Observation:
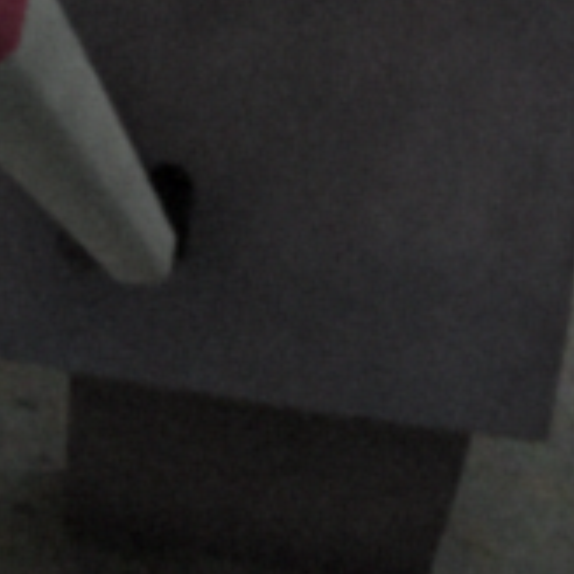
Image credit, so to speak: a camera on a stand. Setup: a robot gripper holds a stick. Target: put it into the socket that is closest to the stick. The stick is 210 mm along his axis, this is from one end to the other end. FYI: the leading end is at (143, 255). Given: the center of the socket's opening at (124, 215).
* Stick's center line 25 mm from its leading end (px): (58, 137)
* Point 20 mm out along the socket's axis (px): (58, 218)
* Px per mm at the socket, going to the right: 11.7
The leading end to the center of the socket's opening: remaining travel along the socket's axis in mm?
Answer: Unclear from nearly end-on: probably 3 to 14 mm. A look from the side would settle it.
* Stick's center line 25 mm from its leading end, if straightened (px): (44, 278)
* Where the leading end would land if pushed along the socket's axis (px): (169, 248)
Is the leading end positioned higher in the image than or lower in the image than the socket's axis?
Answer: Lower
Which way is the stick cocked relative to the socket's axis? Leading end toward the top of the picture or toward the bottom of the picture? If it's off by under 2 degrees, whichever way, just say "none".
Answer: Down
